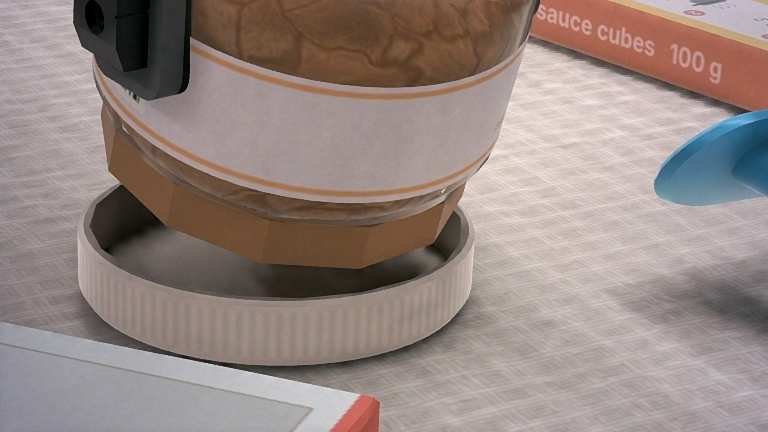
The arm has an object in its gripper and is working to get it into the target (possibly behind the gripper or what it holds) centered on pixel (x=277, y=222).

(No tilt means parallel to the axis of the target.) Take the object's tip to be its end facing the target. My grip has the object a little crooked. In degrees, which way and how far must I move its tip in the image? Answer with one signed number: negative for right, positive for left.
-10°
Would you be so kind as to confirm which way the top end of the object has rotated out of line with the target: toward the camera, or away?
Toward
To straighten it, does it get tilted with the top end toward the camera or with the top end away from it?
Top away
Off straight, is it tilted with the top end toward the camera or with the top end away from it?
Top toward
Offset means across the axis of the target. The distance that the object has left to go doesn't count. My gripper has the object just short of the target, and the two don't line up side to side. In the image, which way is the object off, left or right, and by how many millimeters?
Right, 0.6 mm
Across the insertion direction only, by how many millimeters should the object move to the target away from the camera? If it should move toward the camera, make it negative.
-1.0 mm
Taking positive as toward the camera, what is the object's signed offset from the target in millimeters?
-1.0 mm
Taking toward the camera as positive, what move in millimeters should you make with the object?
1.0 mm
